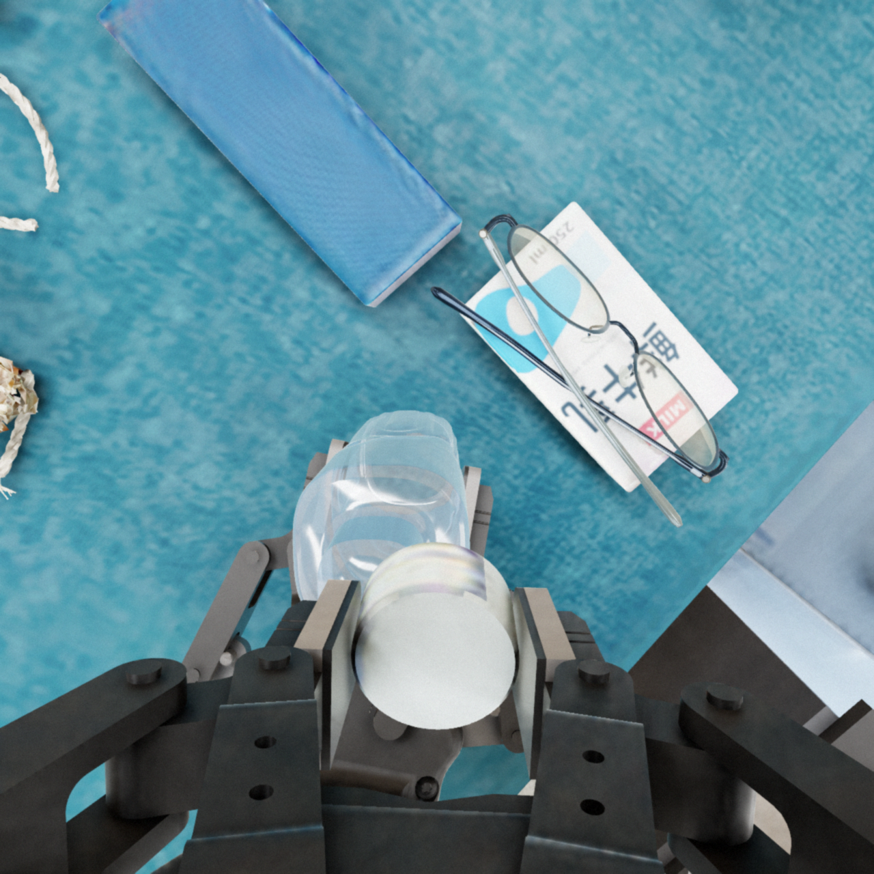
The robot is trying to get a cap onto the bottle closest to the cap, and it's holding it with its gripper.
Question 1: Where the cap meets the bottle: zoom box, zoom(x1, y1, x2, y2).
zoom(240, 340, 680, 780)
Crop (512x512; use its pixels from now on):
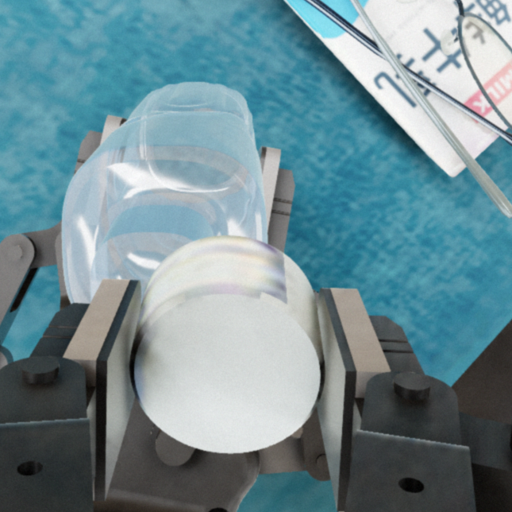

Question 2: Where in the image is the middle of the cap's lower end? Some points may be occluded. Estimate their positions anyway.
(229, 315)

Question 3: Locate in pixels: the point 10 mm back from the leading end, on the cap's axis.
(228, 347)

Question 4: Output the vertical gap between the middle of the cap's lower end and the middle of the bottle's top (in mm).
11.1

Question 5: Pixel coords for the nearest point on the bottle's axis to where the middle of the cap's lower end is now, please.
(145, 316)

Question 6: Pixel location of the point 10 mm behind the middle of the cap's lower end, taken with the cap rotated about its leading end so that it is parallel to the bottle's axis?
(228, 338)

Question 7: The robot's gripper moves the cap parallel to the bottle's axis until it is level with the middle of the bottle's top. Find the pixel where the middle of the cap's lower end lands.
(230, 293)

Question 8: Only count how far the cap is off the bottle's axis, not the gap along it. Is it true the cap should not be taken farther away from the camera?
No

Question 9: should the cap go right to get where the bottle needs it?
no

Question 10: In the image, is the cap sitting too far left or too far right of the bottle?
Right

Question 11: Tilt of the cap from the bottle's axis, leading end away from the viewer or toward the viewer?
toward

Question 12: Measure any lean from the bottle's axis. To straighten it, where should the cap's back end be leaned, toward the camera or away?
It should be leaned toward the camera.

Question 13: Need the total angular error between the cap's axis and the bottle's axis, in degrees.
11
